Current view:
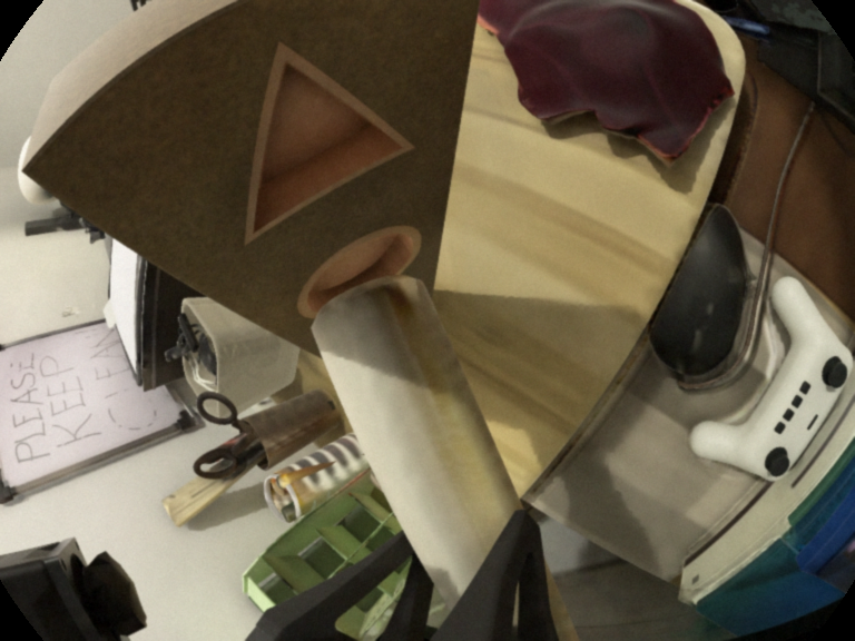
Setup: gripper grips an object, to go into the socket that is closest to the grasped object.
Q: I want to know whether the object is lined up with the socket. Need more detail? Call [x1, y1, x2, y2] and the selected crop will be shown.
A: [210, 110, 720, 620]
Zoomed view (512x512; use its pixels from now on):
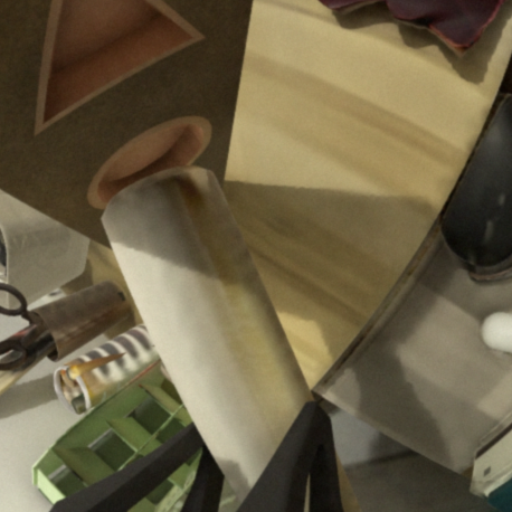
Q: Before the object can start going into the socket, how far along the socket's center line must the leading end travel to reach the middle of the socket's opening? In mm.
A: 10 mm
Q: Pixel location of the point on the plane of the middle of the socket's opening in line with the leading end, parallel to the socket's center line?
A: (140, 167)
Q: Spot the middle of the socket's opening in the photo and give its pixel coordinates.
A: (152, 166)
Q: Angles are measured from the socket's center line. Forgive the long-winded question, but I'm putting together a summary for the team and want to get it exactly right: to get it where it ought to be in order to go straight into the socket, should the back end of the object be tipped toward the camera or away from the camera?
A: Toward
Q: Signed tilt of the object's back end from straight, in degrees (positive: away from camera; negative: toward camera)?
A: +4.9°
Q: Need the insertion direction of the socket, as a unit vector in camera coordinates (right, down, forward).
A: [-0.57, -0.81, 0.18]
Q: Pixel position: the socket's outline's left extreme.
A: (101, 201)
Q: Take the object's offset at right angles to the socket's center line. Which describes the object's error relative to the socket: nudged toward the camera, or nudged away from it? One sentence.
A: It's nudged toward the camera.
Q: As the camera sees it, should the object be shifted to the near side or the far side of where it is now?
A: the far side
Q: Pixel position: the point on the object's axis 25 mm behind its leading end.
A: (181, 252)
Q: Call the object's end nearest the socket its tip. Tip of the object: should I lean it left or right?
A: Left.
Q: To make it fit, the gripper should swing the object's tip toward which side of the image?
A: Left
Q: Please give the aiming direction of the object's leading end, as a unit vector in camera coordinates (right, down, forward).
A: [-0.40, -0.91, 0.11]
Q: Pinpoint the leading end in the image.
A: (154, 188)
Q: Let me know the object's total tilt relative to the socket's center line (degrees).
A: 11.6 degrees
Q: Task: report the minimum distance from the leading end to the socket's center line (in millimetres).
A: 7 mm
